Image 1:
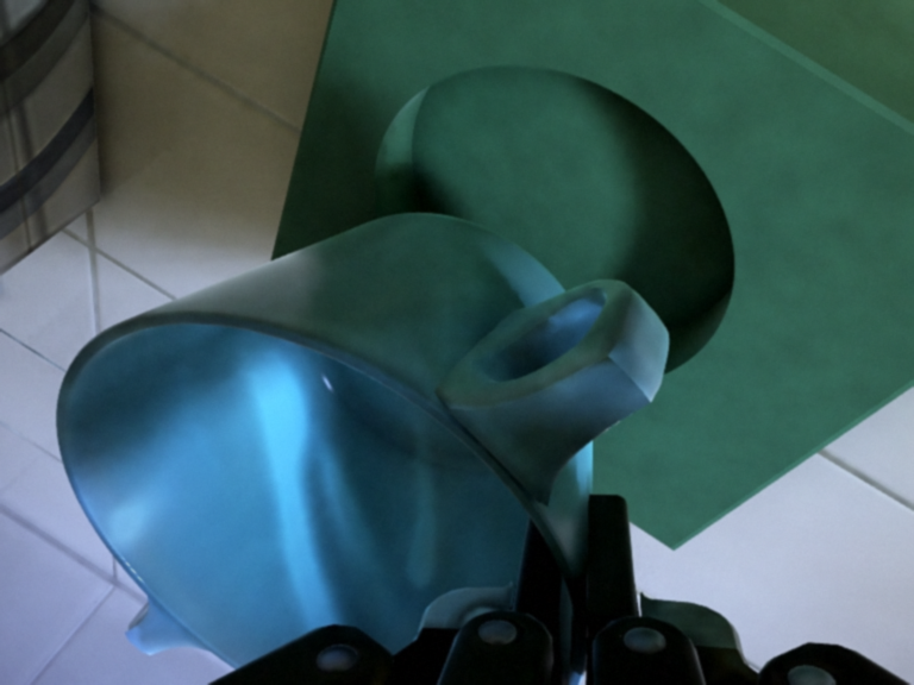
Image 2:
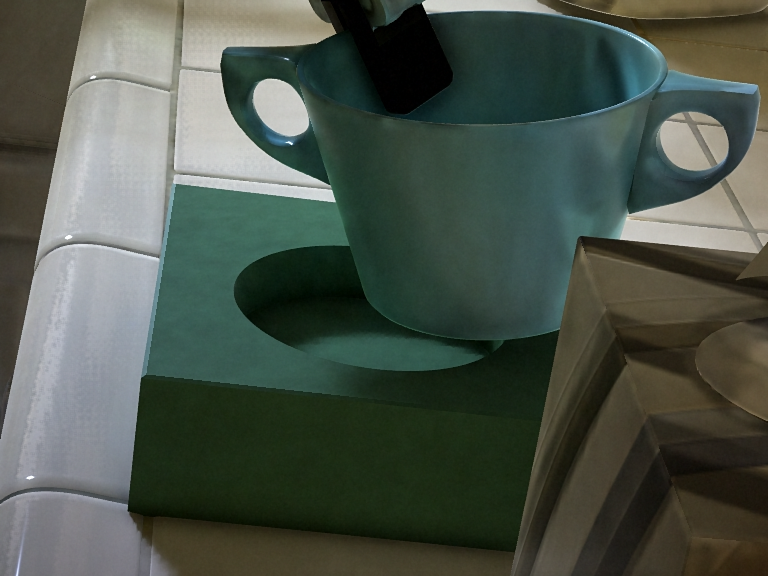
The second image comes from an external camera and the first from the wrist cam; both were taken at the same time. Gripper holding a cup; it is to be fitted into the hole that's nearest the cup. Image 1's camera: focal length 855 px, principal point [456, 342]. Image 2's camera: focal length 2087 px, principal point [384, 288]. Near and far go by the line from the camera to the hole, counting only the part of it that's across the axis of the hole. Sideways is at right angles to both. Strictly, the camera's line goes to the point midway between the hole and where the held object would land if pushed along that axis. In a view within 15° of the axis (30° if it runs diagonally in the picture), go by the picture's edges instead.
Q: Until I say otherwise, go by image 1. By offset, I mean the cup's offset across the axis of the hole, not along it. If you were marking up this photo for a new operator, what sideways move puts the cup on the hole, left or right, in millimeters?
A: Right, 4.0 mm
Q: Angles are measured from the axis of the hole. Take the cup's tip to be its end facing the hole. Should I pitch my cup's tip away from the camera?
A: No.
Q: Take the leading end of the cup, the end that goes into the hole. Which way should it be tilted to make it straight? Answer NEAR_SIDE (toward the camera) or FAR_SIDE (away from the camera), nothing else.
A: NEAR_SIDE
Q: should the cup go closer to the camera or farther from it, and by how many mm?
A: closer to the camera, 29.8 mm
